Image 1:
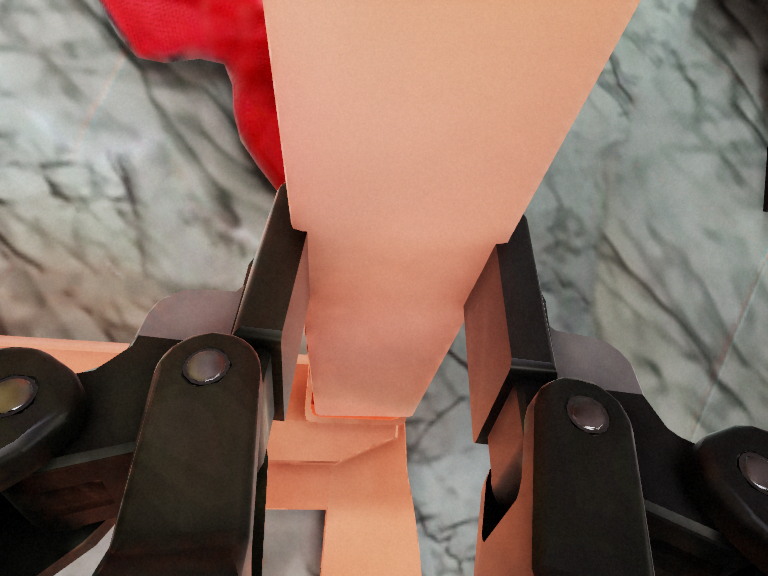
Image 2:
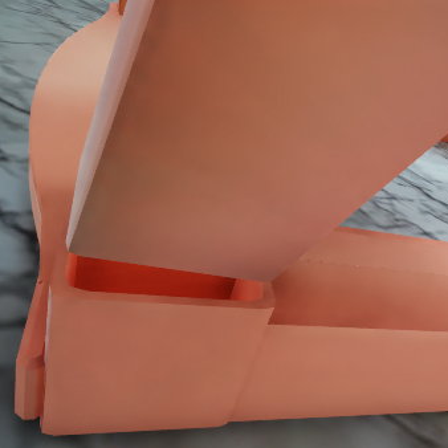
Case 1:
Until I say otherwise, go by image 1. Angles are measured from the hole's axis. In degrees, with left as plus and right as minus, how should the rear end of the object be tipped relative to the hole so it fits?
-5.0°
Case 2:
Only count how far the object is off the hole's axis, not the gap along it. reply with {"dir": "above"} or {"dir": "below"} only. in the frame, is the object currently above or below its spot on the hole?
{"dir": "above"}
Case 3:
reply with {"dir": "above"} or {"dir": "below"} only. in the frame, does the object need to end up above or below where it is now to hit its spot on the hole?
{"dir": "below"}
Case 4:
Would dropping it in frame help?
Yes
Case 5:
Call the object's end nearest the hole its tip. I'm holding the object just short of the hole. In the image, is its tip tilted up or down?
Down
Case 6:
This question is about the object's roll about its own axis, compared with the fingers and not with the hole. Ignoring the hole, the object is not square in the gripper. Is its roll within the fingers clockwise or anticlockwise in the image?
Anticlockwise
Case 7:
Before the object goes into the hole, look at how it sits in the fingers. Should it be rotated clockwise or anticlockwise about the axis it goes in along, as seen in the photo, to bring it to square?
It should be rotated clockwise.
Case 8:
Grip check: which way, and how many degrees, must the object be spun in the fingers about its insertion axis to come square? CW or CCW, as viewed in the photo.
CW 5.6°
